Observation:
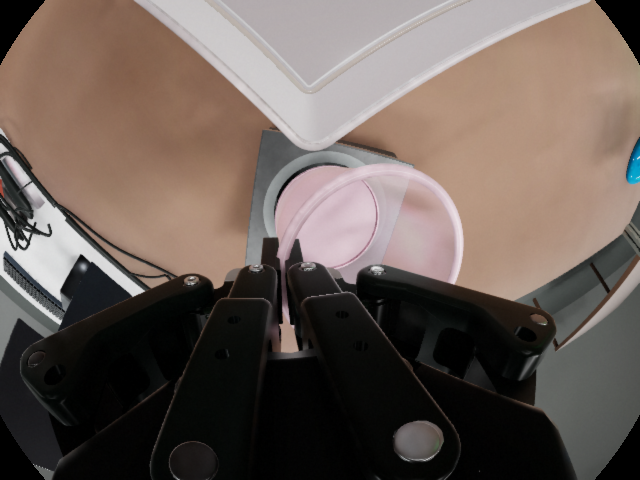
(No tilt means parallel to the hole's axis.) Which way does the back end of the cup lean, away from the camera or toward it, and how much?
Toward the camera, 5 degrees.
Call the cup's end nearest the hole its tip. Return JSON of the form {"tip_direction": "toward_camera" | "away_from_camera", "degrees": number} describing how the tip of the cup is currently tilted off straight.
{"tip_direction": "away_from_camera", "degrees": 5}
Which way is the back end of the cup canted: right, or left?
It's canted right.
